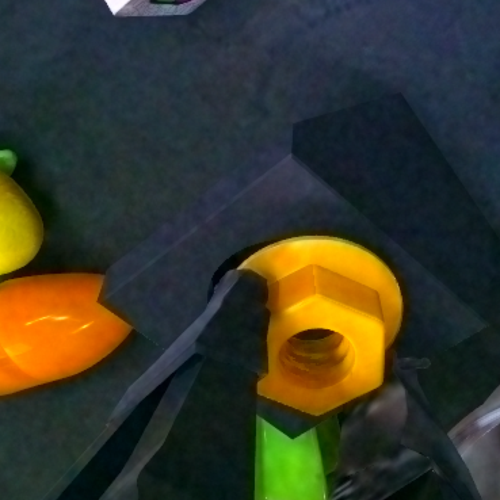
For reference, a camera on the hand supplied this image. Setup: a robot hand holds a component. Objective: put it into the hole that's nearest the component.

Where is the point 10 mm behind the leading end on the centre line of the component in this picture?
(315, 349)
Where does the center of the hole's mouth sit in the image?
(291, 303)
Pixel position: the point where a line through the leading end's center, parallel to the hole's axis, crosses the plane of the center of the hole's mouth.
(312, 249)
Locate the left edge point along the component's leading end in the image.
(219, 313)
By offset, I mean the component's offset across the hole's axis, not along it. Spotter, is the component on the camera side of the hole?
Yes
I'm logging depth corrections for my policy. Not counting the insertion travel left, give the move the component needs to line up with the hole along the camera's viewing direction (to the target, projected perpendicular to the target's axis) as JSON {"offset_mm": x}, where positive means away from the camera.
{"offset_mm": 15.6}
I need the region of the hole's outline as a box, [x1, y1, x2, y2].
[207, 239, 375, 361]
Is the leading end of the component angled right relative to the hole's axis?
no
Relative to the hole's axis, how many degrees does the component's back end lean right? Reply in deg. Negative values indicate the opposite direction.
5
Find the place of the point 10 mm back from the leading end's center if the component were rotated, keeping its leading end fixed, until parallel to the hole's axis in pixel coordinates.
(310, 353)
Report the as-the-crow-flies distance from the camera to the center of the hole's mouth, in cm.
18.9 cm
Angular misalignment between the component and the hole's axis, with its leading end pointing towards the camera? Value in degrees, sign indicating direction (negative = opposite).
-6
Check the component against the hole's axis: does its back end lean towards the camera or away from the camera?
towards
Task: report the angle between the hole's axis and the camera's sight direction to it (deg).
46
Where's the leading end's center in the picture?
(311, 311)
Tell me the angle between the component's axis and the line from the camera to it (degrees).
40
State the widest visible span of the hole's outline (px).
169
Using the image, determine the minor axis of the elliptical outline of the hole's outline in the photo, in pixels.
122
